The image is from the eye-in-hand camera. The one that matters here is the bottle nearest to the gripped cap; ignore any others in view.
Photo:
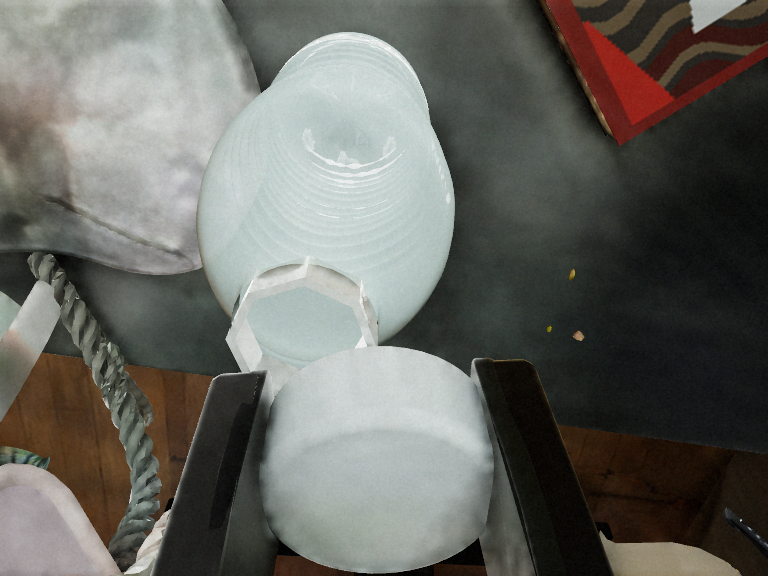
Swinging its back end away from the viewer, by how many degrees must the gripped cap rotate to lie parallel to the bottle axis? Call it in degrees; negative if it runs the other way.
-6
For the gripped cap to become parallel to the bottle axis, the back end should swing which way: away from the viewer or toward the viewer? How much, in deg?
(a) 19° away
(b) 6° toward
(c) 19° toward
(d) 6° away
b
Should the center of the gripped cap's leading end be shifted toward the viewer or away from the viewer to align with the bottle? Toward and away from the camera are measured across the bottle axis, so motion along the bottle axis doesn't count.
away
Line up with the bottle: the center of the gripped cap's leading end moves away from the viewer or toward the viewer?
away
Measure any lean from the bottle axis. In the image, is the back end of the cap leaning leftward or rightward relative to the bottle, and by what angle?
Rightward, 2°
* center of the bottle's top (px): [302, 345]
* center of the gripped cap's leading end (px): [379, 431]
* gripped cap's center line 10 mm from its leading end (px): [381, 493]
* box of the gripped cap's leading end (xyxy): [267, 344, 490, 501]
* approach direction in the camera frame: [-0.01, -0.46, 0.89]
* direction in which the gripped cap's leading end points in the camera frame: [-0.03, -0.56, 0.83]
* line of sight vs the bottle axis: 33°
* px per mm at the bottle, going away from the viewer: 5.2
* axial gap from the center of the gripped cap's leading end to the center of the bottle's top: 21.6 mm
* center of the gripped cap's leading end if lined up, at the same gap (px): [285, 433]
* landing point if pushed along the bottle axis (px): [378, 343]
